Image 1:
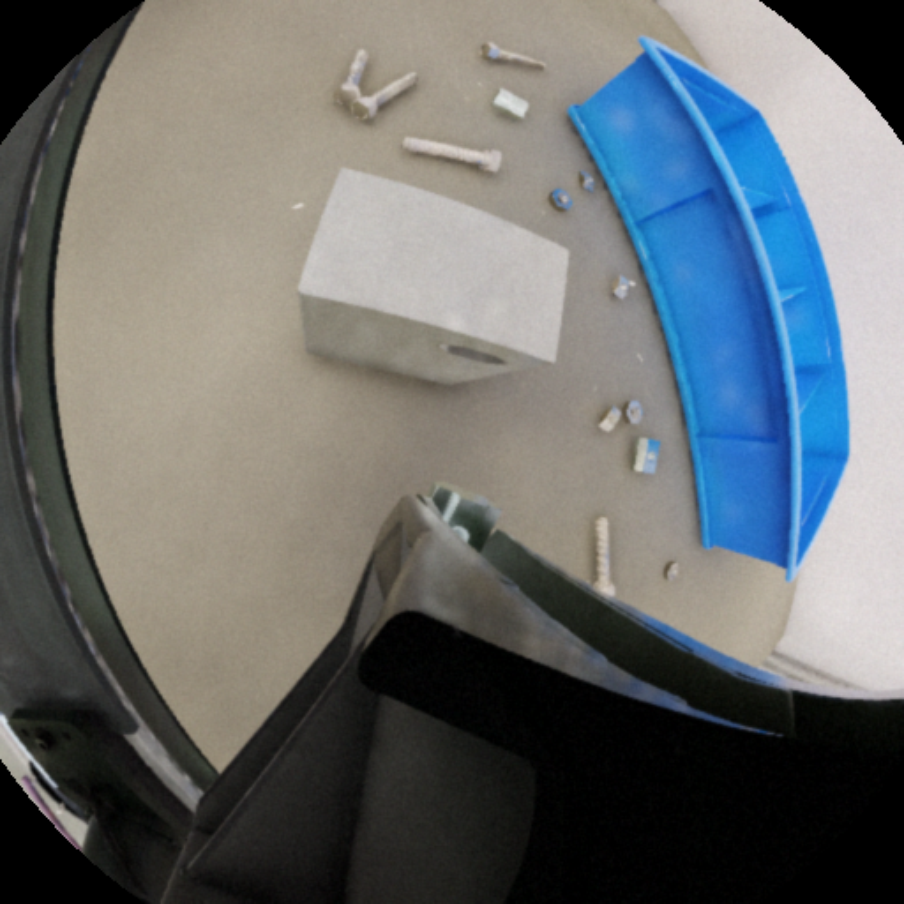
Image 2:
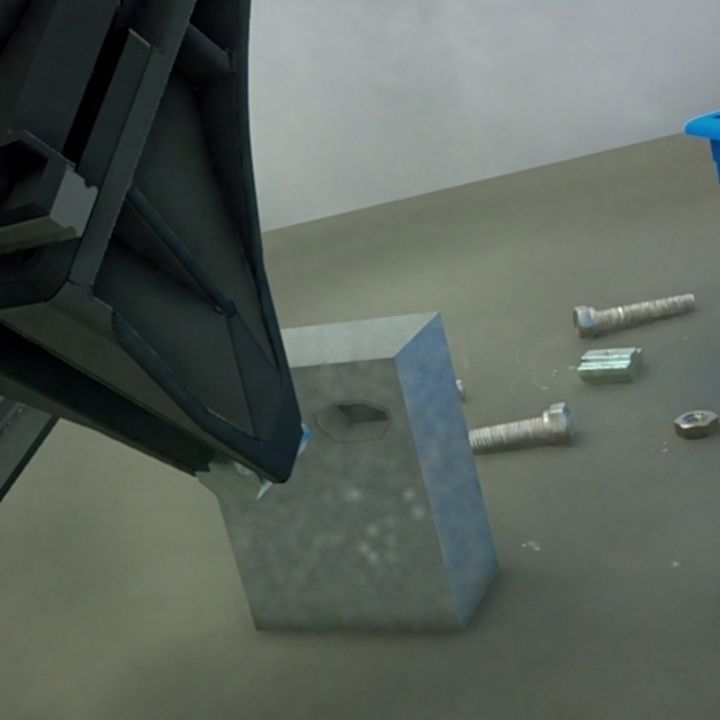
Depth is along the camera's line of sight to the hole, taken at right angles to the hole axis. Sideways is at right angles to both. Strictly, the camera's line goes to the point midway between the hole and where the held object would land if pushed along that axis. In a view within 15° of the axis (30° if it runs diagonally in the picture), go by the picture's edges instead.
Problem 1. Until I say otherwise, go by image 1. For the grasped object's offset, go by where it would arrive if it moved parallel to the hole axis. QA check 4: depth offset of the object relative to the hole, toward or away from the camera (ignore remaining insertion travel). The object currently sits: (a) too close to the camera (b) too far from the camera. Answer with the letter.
a
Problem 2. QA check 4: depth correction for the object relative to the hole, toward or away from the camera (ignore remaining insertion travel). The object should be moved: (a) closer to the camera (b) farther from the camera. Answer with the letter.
b
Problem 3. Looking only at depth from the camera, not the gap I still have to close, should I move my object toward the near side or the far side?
Toward the far side.
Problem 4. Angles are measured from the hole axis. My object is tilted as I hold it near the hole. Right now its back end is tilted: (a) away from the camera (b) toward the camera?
a
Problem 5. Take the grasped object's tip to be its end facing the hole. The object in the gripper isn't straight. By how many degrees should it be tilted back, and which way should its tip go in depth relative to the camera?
5.0°, tip away from the camera
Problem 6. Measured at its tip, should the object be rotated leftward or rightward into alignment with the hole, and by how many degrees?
Leftward, 15.0°
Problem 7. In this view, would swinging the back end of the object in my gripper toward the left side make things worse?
Yes
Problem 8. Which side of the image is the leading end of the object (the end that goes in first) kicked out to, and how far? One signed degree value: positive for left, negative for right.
-15.0°
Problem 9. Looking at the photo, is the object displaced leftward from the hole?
No
